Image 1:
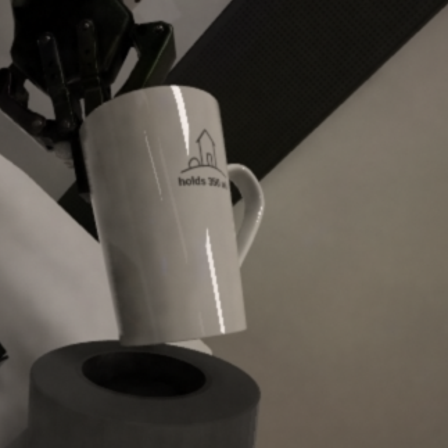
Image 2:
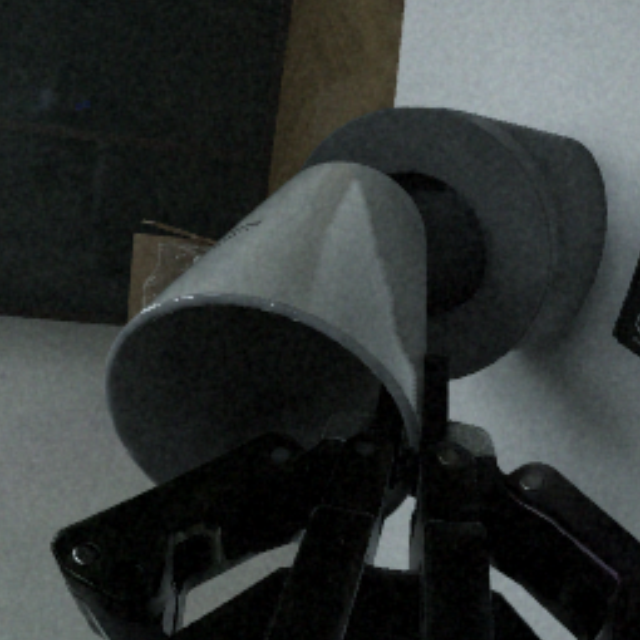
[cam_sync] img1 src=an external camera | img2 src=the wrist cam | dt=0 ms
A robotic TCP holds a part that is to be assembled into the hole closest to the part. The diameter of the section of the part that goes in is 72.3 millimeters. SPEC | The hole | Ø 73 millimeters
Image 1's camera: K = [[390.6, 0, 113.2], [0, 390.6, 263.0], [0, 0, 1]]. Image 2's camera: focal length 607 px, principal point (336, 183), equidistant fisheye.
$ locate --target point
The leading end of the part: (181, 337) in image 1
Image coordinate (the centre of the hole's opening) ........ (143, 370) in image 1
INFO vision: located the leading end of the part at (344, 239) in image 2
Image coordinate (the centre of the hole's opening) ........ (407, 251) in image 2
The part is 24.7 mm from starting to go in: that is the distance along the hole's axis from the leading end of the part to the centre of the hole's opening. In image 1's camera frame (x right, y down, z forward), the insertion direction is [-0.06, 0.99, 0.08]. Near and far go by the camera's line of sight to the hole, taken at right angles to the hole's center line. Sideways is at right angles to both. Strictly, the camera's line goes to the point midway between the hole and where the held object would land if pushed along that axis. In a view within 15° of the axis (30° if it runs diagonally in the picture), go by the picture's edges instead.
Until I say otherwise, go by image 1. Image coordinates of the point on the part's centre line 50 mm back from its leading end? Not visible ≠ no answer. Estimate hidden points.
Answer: (167, 249)

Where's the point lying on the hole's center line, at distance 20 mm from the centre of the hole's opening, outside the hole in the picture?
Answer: (145, 337)

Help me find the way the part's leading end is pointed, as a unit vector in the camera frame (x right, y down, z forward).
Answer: [0.14, 0.98, -0.15]

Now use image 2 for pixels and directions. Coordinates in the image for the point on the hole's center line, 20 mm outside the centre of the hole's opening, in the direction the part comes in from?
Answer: (392, 261)

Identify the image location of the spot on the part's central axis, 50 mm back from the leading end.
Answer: (318, 295)

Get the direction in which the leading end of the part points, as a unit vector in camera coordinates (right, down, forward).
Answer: [0.19, -0.32, 0.93]

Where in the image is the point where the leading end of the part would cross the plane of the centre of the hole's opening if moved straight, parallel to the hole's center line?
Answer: (365, 229)

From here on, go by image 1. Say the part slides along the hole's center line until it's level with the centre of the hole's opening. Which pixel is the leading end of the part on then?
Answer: (178, 379)

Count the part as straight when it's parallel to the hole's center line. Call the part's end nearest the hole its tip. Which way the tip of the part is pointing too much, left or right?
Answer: It points too much to the right.

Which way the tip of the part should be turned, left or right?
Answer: It should be turned to the left.

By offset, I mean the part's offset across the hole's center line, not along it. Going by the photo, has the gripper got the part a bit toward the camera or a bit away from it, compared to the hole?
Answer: A bit toward the camera, 8.1 mm.

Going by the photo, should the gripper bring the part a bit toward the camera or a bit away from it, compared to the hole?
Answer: A bit away from the camera, 8.1 mm.

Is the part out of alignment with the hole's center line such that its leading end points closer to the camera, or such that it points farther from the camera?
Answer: Closer

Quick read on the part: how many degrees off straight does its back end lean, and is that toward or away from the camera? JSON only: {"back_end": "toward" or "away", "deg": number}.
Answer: {"back_end": "away", "deg": 11.6}

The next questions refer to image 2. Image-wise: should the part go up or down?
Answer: Down

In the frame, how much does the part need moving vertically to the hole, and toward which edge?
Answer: 18.3 mm, toward the bottom edge
